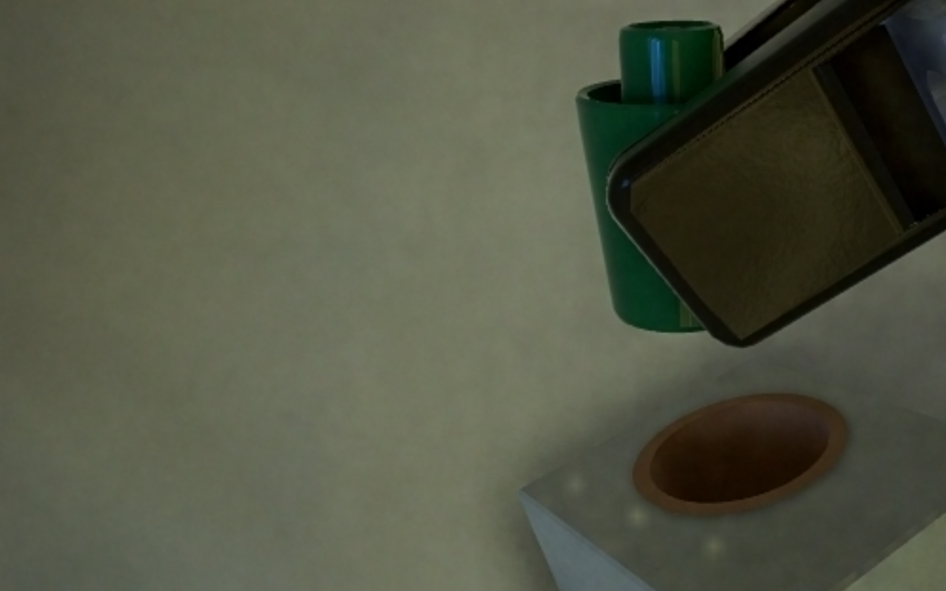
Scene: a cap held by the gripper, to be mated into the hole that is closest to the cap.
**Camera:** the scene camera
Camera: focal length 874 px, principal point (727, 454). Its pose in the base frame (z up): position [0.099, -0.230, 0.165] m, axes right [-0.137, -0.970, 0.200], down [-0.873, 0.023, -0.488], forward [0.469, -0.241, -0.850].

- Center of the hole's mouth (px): (738, 448)
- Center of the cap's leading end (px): (684, 305)
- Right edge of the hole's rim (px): (827, 423)
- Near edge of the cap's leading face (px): (691, 333)
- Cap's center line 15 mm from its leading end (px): (677, 164)
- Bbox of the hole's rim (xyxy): [650, 401, 829, 503]
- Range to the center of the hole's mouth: 11.0 cm
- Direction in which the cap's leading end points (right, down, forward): [0.02, 0.86, 0.51]
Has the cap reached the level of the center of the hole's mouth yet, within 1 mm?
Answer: No
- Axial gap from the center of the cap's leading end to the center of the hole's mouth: 2.2 cm
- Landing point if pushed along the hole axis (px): (729, 468)
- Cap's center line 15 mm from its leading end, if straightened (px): (646, 168)
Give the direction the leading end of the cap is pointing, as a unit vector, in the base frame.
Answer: [-0.51, -0.13, -0.85]
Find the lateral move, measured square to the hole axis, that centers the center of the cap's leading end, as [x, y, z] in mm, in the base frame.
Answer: [3.8, -2.0, -1.7]
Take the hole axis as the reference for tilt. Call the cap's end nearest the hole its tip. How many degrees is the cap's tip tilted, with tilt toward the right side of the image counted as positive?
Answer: -12°
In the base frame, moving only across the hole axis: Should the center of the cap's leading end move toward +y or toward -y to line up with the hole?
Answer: -y
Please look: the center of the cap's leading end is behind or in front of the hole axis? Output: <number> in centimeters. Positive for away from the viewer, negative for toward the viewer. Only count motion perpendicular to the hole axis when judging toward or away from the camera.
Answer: -0.4
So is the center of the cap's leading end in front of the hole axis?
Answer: Yes
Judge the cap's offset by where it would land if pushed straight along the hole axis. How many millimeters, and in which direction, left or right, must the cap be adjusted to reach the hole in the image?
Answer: 2 mm, right
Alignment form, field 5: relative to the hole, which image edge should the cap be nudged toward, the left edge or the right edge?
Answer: Right edge
